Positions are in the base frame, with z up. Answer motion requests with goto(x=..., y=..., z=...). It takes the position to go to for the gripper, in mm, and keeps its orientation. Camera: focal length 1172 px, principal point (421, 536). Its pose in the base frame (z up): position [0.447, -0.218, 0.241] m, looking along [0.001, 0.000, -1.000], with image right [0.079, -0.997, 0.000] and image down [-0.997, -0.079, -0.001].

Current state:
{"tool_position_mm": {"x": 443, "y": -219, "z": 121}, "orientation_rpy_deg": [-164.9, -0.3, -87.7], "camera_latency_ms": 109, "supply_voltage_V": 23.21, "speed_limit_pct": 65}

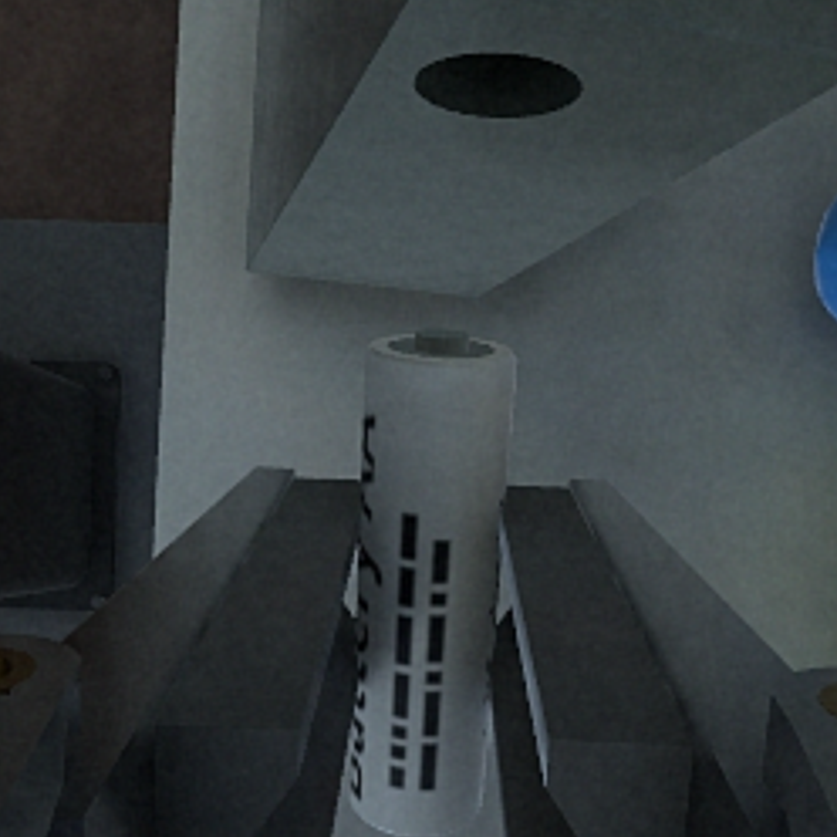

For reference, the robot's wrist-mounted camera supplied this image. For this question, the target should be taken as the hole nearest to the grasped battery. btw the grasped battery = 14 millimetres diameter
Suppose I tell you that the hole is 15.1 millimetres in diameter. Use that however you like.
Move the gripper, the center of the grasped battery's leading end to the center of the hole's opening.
goto(x=465, y=-222, z=124)
